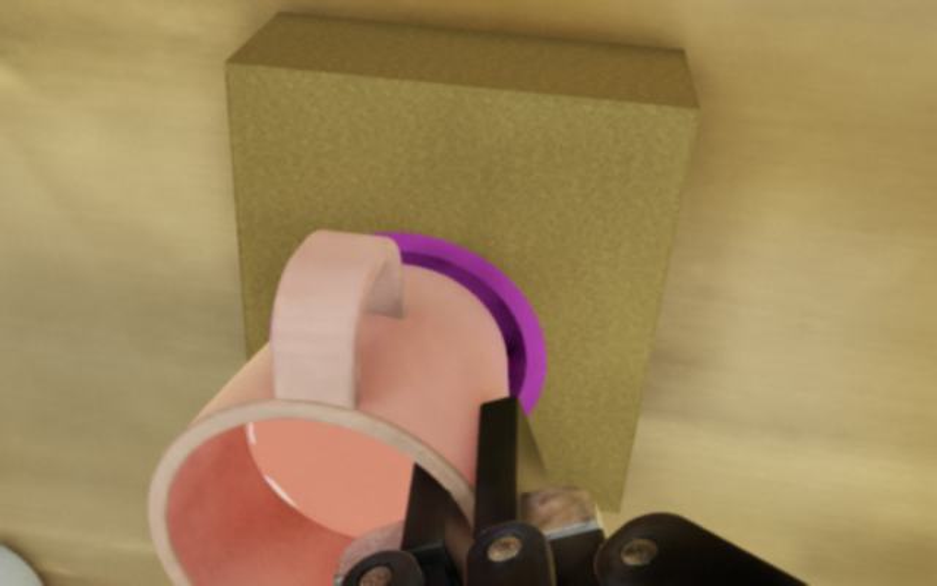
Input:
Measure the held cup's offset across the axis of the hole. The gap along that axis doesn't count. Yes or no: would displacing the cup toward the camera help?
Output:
No
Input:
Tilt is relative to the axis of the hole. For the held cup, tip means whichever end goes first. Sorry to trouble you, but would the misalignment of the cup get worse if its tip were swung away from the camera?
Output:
Yes
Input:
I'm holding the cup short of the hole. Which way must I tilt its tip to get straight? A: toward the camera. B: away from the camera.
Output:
A
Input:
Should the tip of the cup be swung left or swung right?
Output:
It should be swung left.
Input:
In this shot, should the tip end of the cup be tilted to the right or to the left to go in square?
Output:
It should be tilted to the left.
